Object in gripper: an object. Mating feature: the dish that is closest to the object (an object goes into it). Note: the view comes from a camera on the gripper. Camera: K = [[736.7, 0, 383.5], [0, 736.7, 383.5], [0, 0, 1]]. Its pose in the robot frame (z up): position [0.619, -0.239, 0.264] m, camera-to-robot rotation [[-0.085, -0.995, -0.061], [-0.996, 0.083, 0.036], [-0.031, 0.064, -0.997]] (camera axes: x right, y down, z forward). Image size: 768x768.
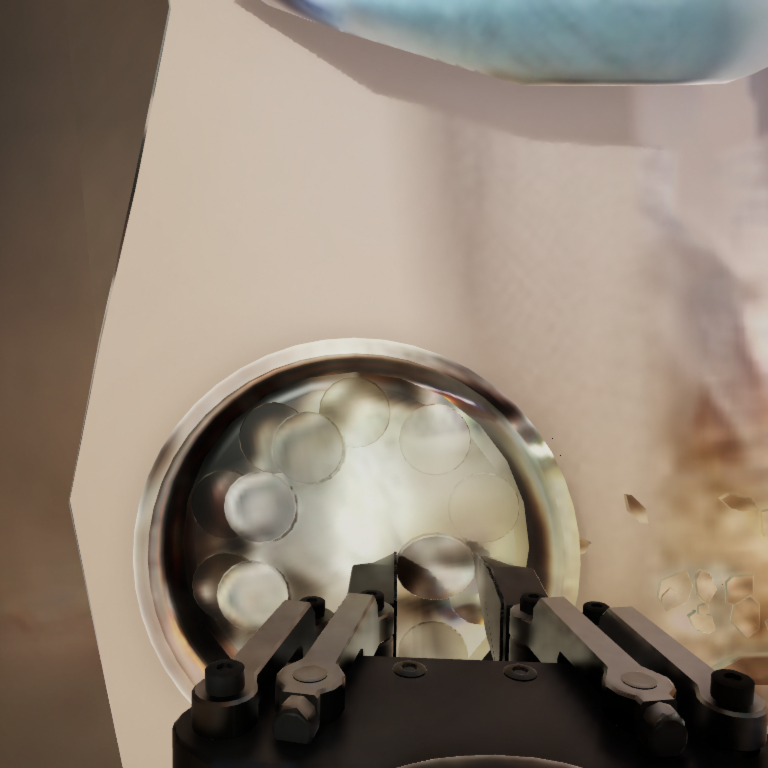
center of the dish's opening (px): (354, 562)
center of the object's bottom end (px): (435, 564)
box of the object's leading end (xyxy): [394, 531, 475, 596]
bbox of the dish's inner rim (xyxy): [149, 353, 564, 762]
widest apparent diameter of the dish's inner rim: 417 px
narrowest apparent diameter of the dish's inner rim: 406 px
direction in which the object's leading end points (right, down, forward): [0.02, -0.41, 0.91]
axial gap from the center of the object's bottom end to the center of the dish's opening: 15 mm
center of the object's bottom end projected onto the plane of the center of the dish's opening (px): (433, 551)

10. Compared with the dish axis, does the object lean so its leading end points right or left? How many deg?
2° left

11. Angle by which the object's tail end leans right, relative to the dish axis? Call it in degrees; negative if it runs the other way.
+2

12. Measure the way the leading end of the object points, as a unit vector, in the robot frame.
[0.35, -0.02, -0.94]

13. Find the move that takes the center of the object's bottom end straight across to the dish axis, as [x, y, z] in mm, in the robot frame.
[-1.8, 26.3, 0.0]

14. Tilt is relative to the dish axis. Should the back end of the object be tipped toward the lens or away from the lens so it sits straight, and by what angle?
Toward the lens, 21°

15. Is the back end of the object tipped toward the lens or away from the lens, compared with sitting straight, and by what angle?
Away from the lens, 21°

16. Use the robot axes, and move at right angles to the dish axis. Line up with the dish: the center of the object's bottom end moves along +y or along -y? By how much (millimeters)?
26 mm +y

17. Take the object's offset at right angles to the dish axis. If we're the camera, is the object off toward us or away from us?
toward us
